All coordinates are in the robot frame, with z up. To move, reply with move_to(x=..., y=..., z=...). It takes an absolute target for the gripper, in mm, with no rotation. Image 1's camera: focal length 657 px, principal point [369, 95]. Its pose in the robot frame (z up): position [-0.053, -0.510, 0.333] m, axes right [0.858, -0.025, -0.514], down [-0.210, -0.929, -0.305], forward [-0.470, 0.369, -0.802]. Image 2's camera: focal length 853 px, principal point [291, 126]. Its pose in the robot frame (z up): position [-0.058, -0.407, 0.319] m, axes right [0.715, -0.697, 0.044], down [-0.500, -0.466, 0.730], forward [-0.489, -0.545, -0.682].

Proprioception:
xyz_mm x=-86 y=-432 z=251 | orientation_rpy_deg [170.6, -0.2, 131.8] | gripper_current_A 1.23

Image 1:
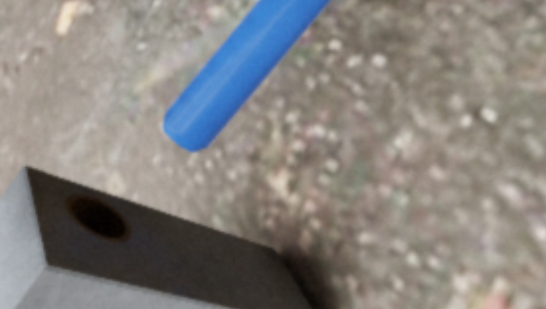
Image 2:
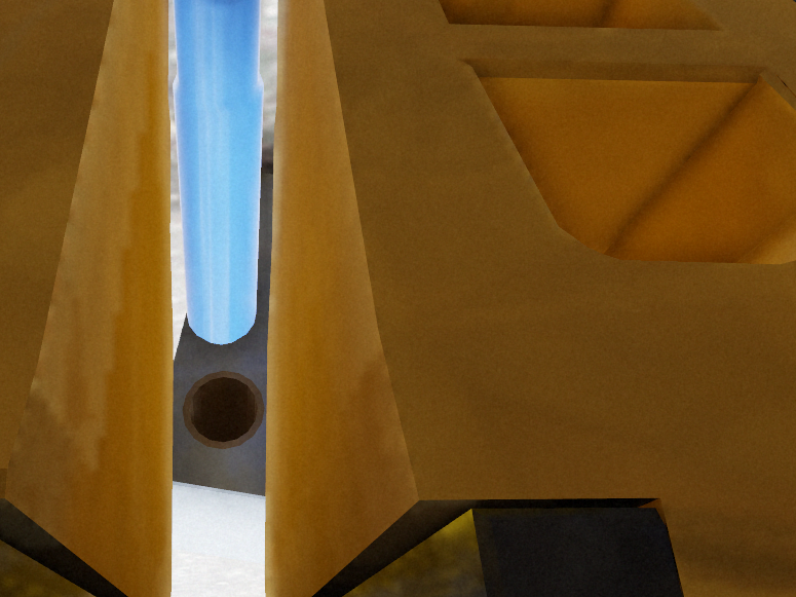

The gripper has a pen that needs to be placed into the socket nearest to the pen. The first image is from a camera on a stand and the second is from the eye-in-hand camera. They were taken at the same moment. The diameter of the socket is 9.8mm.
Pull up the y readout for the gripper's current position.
-432
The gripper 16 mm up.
move_to(x=-86, y=-432, z=267)
